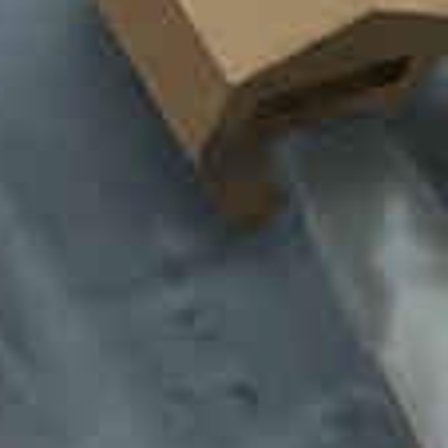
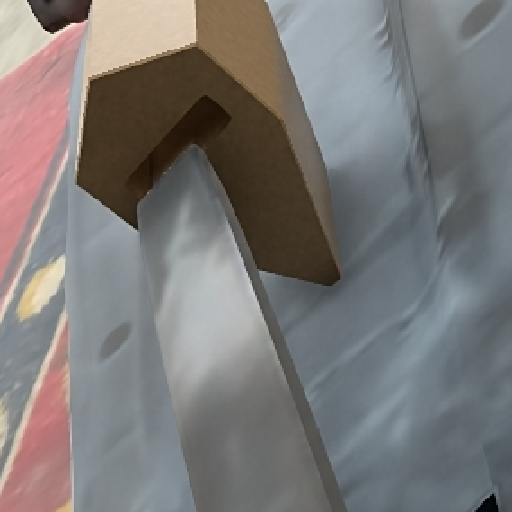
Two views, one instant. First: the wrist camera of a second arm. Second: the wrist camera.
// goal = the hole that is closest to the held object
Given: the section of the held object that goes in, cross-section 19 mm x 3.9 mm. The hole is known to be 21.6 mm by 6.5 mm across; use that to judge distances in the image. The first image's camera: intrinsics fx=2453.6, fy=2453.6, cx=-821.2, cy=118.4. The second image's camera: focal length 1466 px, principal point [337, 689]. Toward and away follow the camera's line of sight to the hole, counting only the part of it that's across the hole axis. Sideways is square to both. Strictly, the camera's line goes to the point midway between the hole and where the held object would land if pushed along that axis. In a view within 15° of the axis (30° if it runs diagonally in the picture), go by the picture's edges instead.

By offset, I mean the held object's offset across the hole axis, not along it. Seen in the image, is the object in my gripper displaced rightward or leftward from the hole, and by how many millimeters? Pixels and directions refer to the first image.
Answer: Leftward, 3 mm
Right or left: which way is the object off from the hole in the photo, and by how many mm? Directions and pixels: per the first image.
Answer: Left, 3 mm
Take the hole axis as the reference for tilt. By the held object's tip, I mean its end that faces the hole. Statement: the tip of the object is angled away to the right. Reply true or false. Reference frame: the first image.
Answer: true
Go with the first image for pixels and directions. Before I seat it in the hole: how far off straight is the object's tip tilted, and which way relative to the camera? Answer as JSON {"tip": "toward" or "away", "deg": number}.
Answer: {"tip": "toward", "deg": 10.1}
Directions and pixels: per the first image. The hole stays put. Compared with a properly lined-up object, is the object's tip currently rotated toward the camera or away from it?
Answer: The tip is rotated 10.1° toward the camera.
